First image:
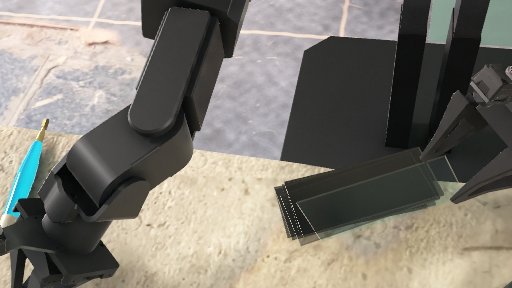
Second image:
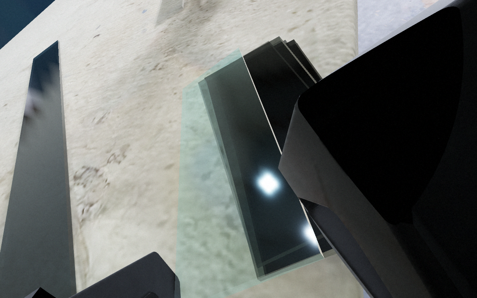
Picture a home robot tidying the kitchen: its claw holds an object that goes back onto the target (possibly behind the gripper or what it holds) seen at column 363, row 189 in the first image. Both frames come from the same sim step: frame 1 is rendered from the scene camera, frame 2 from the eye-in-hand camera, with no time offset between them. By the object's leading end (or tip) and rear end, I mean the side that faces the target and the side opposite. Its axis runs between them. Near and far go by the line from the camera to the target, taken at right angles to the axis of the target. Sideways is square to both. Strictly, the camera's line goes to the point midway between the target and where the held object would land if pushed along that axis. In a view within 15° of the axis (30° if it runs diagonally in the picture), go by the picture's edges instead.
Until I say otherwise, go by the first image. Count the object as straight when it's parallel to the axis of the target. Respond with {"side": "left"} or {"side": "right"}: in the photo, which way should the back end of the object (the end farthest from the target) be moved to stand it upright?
{"side": "right"}

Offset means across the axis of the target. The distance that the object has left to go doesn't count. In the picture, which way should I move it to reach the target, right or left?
left

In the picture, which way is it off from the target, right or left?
right

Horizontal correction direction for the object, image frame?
left

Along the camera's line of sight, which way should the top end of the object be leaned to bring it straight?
Away from the camera

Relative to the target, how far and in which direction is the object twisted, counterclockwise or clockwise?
It's twisted 2° clockwise.

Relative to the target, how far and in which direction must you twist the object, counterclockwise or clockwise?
Twist it 2° counterclockwise.

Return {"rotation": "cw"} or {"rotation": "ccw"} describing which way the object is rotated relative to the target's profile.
{"rotation": "cw"}

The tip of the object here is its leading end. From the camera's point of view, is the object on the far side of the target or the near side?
The near side

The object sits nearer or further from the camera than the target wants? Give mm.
Nearer, 19.9 mm.
